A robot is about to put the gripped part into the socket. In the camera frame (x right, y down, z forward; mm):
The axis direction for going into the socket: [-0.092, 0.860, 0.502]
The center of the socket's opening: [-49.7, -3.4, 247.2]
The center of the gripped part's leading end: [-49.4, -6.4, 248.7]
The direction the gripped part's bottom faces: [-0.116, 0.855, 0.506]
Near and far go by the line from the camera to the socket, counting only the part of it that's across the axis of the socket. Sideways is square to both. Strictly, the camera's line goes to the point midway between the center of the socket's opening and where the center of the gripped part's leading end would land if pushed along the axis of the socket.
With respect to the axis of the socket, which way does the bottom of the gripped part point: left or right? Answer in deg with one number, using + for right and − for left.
-1
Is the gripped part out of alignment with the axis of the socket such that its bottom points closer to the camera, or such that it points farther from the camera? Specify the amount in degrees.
1° farther
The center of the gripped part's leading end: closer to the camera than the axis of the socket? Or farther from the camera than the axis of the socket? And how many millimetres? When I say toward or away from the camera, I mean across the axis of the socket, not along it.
3 mm farther
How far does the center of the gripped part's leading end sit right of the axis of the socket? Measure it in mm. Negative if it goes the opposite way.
1
